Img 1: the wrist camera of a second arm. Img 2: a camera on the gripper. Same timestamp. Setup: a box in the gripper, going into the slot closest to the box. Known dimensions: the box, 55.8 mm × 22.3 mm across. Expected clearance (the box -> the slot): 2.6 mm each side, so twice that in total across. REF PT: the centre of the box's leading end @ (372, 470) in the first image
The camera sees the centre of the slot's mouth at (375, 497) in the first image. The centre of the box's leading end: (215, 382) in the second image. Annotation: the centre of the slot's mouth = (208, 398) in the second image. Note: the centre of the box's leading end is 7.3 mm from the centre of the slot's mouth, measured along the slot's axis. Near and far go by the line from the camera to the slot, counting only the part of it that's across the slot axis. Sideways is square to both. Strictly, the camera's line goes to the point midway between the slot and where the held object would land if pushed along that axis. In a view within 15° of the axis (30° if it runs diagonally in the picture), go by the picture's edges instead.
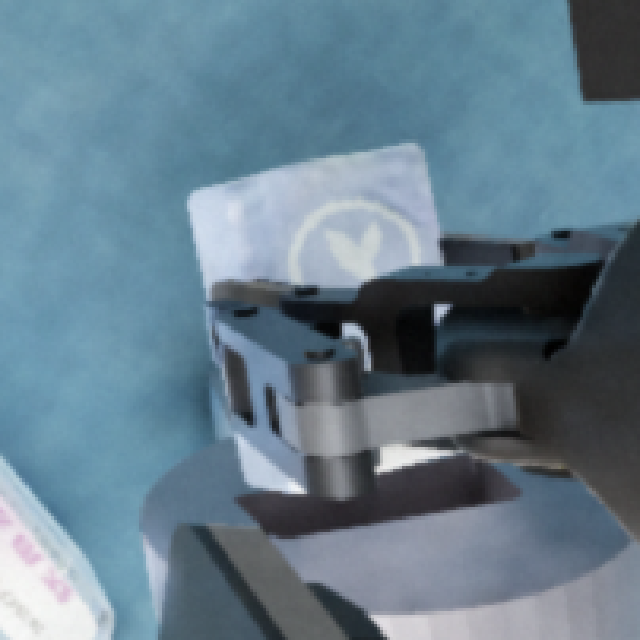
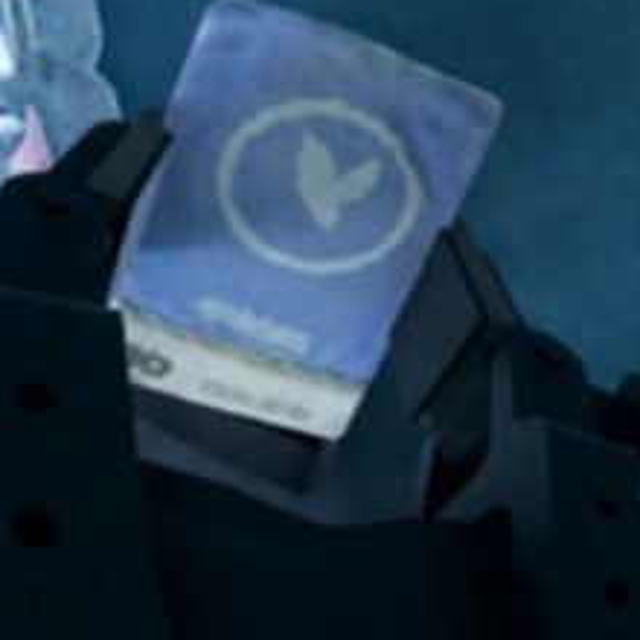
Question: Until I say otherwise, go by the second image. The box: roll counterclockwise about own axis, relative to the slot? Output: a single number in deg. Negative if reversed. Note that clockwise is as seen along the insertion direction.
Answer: 14
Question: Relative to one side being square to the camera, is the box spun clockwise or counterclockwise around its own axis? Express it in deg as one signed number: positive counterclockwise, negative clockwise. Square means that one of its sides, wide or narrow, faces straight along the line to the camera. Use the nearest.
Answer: 9
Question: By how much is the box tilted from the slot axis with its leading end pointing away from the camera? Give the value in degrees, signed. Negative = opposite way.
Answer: -16
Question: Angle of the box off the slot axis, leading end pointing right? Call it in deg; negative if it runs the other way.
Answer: -1
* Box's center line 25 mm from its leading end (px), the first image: (348, 369)
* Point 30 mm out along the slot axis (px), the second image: (244, 313)
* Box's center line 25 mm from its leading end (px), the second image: (256, 288)
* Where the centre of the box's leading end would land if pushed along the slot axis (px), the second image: (208, 400)
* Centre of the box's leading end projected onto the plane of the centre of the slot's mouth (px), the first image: (376, 497)
